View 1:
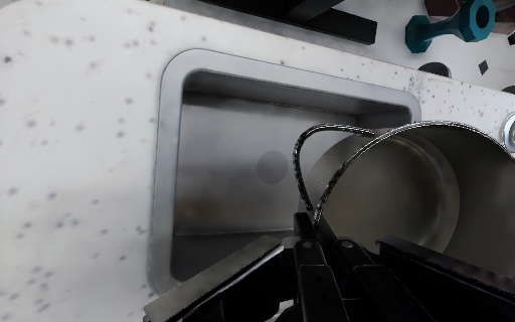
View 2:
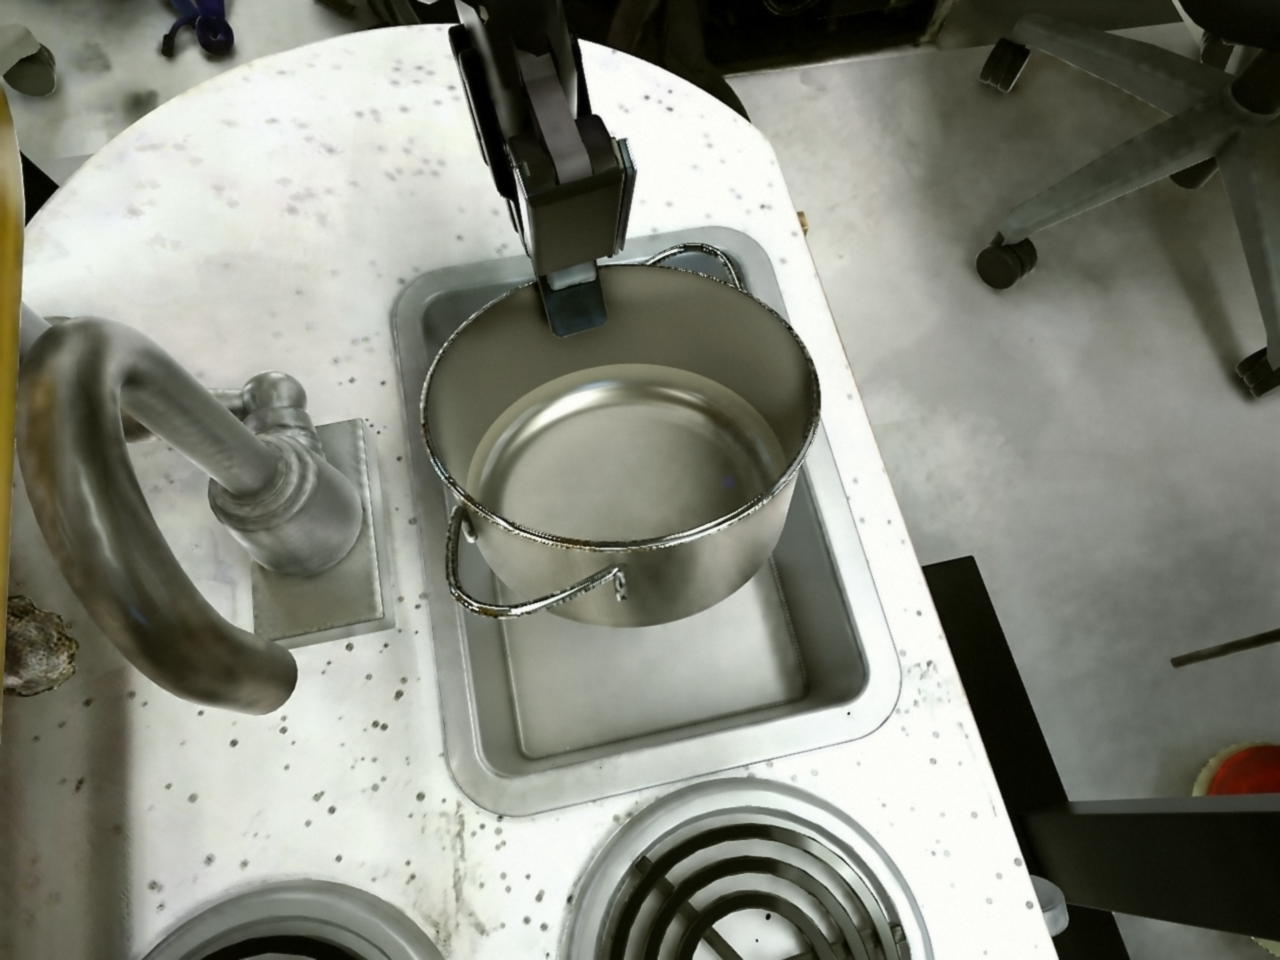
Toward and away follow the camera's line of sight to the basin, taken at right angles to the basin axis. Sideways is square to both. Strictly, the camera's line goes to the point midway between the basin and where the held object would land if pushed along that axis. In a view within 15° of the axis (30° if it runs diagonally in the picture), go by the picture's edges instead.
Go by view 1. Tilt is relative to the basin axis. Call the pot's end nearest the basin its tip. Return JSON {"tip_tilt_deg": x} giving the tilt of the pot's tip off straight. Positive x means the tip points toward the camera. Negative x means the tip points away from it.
{"tip_tilt_deg": -16.8}
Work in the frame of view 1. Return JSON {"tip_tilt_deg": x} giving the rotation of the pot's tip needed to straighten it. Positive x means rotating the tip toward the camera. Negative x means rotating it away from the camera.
{"tip_tilt_deg": 16.8}
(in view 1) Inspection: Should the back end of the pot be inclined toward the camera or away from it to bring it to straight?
The back end should be inclined 16.8° away from the camera.
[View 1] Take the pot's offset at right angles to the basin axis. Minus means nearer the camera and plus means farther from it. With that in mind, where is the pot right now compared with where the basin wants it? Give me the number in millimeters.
+26.5 mm
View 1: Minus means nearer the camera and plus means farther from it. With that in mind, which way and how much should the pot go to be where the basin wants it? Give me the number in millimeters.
-26.5 mm
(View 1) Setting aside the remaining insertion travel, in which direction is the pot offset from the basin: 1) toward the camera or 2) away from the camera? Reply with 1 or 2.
2
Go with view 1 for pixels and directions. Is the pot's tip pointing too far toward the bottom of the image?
No
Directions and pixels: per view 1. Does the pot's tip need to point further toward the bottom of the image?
Yes
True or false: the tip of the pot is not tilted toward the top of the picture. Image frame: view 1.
False
